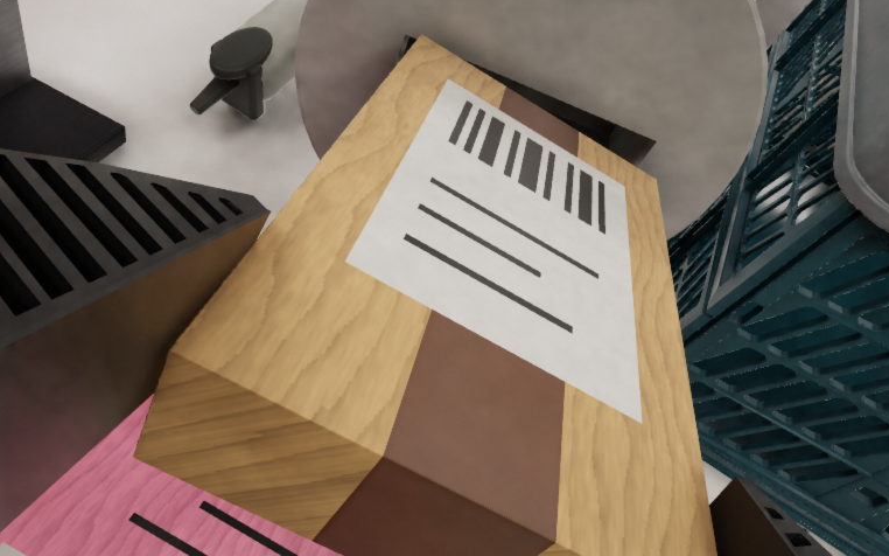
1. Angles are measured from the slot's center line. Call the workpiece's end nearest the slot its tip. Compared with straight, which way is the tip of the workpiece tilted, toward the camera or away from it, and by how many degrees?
Away from the camera, 11°
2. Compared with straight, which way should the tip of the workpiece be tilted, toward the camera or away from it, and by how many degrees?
Toward the camera, 11°
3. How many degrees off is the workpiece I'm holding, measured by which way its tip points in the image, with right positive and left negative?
2°
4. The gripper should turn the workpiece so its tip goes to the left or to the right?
So the tip goes to the left.
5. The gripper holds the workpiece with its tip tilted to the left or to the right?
The tip is tilted to the right.
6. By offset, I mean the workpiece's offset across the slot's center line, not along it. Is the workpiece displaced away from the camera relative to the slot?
Yes
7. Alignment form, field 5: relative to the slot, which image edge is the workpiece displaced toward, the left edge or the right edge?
Right edge
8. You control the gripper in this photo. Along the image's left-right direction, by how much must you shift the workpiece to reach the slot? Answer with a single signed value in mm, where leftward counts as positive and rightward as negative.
+1.7 mm
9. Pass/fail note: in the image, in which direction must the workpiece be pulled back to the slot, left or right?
Left
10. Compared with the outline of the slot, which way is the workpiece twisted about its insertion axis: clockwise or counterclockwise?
It's twisted clockwise.
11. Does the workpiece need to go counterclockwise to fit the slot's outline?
Yes
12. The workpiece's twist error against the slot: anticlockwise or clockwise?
The twist error is clockwise.
